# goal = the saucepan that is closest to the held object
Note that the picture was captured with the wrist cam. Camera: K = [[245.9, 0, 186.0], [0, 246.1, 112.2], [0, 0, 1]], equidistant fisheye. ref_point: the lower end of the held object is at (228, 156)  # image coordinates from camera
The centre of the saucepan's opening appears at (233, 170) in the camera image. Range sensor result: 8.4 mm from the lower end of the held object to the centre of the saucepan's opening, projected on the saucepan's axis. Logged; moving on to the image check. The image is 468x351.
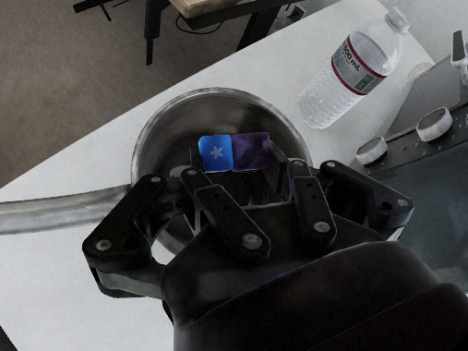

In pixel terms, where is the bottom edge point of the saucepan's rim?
(237, 266)
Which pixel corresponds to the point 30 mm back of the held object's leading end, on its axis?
(236, 150)
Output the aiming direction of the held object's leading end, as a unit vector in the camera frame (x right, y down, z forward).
[0.00, 0.30, 0.95]
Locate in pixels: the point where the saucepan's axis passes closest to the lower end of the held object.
(237, 167)
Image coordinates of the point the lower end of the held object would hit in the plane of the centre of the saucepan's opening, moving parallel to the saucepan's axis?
(225, 160)
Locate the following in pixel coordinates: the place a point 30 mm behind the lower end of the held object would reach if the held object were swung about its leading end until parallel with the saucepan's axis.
(242, 141)
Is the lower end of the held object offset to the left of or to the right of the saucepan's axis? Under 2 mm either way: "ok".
left
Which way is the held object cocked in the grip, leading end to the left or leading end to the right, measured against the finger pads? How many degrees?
0 degrees
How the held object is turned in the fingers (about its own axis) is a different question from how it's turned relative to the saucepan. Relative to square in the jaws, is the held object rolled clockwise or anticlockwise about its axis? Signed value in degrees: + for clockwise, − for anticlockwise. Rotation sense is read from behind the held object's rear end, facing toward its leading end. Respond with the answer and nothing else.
-1
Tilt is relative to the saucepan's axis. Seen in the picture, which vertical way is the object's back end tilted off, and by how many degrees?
Down, 11°
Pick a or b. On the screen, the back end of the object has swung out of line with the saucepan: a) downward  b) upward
a
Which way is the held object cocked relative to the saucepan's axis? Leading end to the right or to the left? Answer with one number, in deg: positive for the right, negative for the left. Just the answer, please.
8
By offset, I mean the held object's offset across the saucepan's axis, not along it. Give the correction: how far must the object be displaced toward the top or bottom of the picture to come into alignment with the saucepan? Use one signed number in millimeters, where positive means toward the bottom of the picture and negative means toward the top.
+8 mm
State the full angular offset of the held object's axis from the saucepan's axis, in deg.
14 degrees
